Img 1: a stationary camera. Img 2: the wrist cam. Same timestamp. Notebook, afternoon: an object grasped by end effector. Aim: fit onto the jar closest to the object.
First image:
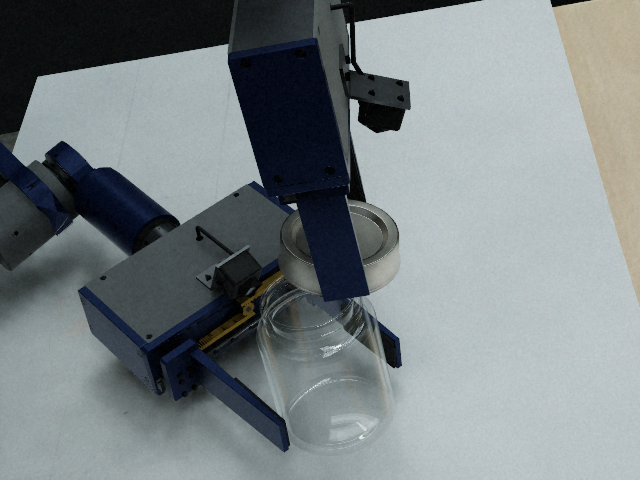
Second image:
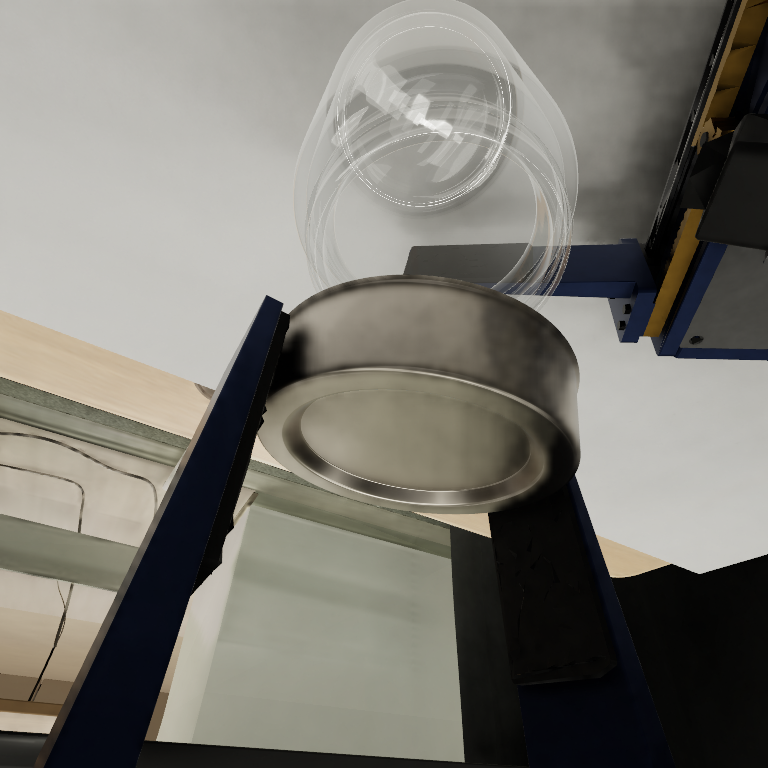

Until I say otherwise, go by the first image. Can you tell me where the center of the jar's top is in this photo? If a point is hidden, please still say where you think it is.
(308, 296)
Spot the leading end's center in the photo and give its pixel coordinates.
(339, 259)
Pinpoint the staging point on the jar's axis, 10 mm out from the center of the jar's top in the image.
(305, 283)
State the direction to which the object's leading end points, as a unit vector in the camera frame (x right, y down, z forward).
[0.00, 0.79, 0.61]
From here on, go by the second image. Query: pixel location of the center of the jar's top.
(435, 267)
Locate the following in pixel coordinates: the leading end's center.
(418, 386)
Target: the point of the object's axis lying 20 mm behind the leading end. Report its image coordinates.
(409, 459)
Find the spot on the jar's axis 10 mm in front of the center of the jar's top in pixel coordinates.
(437, 292)
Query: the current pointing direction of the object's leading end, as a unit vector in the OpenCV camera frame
[0.15, -0.82, 0.55]
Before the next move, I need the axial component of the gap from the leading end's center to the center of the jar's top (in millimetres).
15.7 mm
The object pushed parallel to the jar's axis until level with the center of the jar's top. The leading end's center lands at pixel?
(417, 344)
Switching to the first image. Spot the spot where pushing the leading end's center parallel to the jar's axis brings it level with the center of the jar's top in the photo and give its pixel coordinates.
(343, 279)
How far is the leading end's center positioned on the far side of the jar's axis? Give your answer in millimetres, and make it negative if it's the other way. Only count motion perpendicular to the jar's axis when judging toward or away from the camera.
+7.1
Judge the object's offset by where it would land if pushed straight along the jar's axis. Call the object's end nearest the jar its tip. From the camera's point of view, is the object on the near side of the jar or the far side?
The far side.
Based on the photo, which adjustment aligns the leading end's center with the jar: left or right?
Left
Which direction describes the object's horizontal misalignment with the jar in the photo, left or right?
Right
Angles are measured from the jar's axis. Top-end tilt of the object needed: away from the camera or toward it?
The top end needs tilting 2° away from the camera.
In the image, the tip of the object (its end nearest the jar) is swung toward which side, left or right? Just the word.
left
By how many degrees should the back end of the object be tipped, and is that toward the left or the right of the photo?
11°, toward the left.
